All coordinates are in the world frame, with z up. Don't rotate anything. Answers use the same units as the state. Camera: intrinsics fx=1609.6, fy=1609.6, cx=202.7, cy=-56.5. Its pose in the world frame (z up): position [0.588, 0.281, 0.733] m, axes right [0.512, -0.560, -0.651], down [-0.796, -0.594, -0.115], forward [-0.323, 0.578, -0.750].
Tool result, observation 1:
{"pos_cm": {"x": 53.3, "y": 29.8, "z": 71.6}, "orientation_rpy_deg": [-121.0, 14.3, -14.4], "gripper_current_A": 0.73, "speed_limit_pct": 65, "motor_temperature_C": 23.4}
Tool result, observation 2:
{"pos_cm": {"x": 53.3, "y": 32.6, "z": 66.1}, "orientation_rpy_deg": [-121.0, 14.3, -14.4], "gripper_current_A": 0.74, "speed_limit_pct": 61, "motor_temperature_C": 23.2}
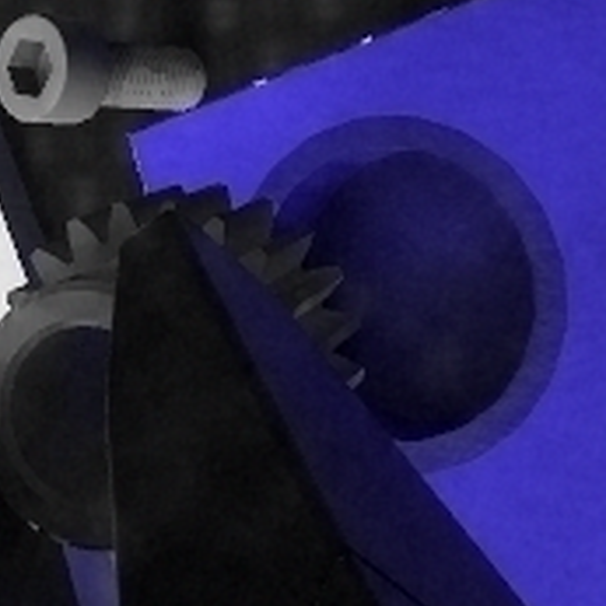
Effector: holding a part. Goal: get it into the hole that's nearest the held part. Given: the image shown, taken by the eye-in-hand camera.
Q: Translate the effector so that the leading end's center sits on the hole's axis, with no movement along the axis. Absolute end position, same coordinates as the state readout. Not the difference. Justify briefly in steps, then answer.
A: Now at {"x": 53.3, "y": 32.6, "z": 66.1}
Move by {"x": 0.3, "y": -0.1, "z": -0.1}
x: 53.3 + 0.3 = 53.6
y: 32.6 - 0.1 = 32.5
z: 66.1 - 0.1 = 66.0
Final answer: {"x": 53.6, "y": 32.5, "z": 66.0}
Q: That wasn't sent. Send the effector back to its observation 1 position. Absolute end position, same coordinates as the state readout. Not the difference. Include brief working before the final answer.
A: Now at {"x": 53.3, "y": 32.6, "z": 66.1}
Move by {"x": 0.0, "y": -2.8, "z": 5.5}
x: 53.3 + 0.0 = 53.3
y: 32.6 - 2.8 = 29.8
z: 66.1 + 5.5 = 71.6
Final answer: {"x": 53.3, "y": 29.8, "z": 71.6}
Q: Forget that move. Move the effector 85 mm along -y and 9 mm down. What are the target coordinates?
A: {"x": 53.3, "y": 24.1, "z": 65.2}
